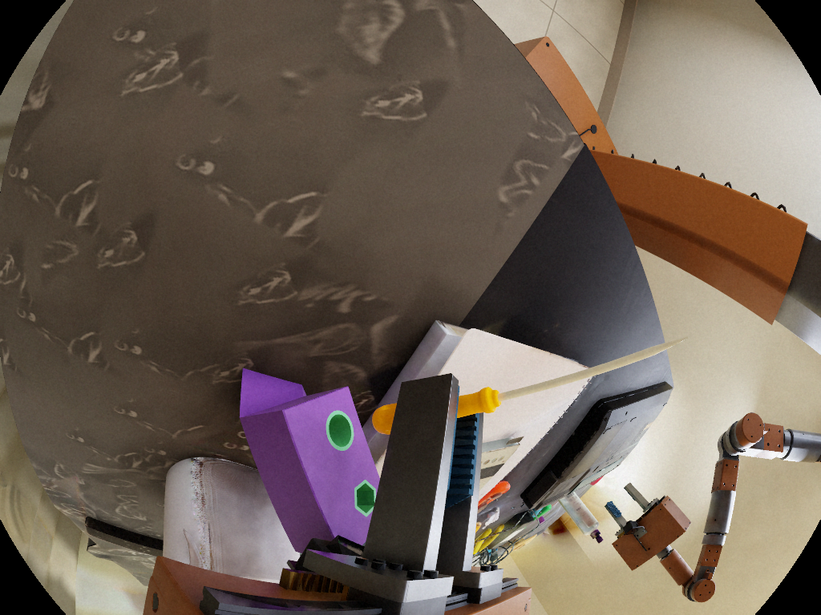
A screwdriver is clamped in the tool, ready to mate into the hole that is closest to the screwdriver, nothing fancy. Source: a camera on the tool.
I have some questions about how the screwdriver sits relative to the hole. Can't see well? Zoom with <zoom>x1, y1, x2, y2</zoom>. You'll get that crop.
<zoom>300, 360, 410, 470</zoom>
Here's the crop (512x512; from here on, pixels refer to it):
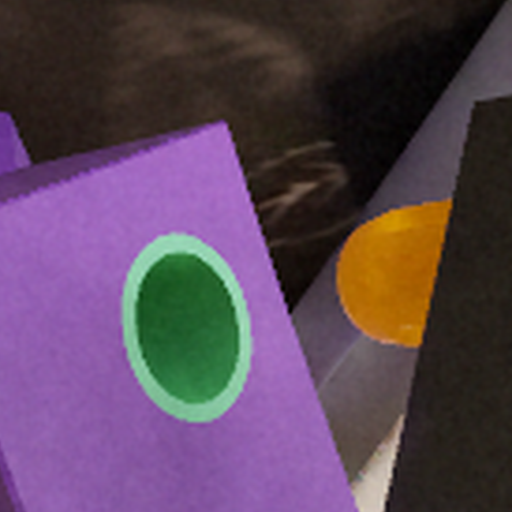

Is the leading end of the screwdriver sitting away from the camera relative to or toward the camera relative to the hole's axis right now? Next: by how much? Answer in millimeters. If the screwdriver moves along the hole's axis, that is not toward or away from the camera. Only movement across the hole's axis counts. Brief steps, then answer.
Leading end at [360, 285], hole at [189, 327]
Gap along the axis ≈ 27.0 mm
Pushed straight in, it lands at [162, 316]
Its miss has a component of 24.3 px toward the camera
Scale that way ≈ 5.94 px/mm
Offset = 24.3 / 5.94 = 4.1 mm
=> Toward, 4.1 mm

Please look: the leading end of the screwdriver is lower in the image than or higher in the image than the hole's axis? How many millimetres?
Higher, 1.7 mm
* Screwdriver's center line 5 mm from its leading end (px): [400, 279]
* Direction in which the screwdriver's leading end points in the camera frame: [-0.83, 0.32, 0.46]
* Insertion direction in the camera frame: [-0.86, 0.32, 0.40]
